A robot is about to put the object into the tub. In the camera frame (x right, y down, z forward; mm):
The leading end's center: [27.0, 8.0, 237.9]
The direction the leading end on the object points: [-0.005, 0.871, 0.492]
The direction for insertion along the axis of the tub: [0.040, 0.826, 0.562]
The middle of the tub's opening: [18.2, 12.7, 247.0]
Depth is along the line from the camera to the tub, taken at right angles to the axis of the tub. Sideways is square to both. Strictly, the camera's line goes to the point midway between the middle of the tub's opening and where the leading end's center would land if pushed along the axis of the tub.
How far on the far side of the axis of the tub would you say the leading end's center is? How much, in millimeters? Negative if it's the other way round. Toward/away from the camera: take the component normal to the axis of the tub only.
-4.0
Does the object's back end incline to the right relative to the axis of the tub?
yes
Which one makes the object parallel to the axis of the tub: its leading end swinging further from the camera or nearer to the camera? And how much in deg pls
5.0 degrees further
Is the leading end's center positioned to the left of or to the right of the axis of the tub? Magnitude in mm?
9.6 mm right
